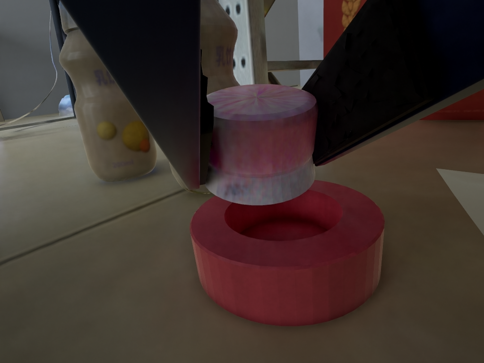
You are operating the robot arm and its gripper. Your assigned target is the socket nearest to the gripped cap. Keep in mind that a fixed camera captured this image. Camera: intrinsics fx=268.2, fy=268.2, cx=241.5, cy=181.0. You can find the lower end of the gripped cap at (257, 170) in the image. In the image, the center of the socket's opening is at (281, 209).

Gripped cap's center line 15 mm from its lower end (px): (257, 129)
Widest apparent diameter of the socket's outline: 118 px
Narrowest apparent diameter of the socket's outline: 53 px
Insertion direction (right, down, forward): [0.11, 0.94, 0.33]
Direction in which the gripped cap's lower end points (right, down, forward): [0.05, 0.83, 0.55]
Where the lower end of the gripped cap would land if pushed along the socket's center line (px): (261, 210)
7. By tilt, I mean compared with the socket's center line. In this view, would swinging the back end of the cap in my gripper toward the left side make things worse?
No
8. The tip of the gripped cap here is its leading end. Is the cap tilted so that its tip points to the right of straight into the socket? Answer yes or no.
no
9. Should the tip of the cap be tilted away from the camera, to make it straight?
No
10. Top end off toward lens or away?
toward
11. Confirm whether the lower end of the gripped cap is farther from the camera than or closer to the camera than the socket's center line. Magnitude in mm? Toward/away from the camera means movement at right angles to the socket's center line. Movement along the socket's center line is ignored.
0.4 mm farther
